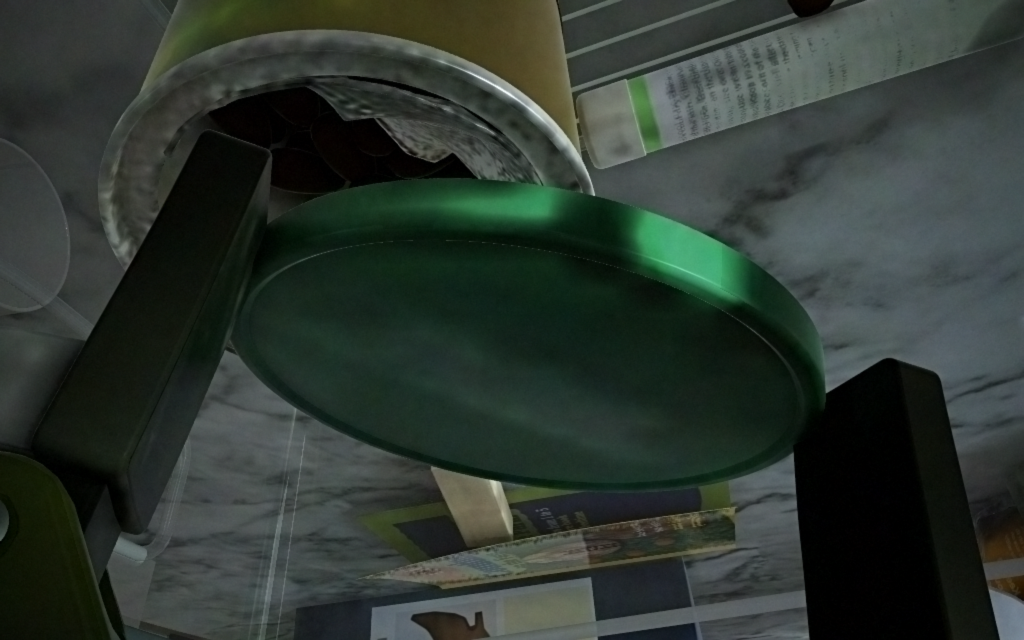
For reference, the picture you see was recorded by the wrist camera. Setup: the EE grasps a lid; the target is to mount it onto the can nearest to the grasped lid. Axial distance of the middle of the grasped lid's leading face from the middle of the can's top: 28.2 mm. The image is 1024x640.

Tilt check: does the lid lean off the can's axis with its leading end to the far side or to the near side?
near side

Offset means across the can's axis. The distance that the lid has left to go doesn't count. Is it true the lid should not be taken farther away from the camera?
No

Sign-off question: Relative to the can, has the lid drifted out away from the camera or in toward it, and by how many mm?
In toward the camera, 7 mm

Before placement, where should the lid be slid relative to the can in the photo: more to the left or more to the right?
It should be slid more to the left.

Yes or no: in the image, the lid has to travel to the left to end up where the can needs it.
Yes

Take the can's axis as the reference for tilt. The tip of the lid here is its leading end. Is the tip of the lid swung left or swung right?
It's swung right.

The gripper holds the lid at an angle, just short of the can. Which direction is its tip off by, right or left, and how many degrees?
Right, 11.0 degrees

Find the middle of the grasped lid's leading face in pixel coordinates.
x=520, y=364

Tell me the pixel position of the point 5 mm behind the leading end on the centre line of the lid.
x=515, y=393

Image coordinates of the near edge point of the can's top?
x=340, y=38
